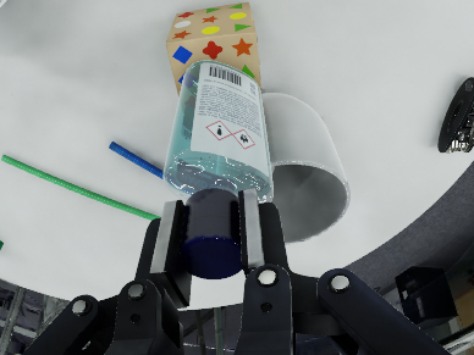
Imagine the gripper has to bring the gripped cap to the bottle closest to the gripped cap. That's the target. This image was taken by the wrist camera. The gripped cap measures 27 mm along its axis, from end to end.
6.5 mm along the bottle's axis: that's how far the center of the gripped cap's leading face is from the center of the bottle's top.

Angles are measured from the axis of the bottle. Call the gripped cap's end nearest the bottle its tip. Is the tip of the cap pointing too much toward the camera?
No

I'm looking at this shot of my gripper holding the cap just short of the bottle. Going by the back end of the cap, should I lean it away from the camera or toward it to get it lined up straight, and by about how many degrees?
Away from the camera, 11°

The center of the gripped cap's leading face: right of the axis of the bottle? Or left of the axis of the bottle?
left
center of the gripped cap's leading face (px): [213, 210]
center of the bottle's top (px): [219, 197]
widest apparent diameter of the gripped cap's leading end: 59 px
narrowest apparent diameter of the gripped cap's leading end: 43 px
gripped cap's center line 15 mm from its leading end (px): [213, 237]
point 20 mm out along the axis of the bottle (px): [218, 238]
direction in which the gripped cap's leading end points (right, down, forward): [0.01, -0.44, 0.90]
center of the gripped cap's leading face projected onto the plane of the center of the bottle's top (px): [214, 198]
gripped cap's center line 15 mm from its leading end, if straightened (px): [212, 241]
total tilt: 11°
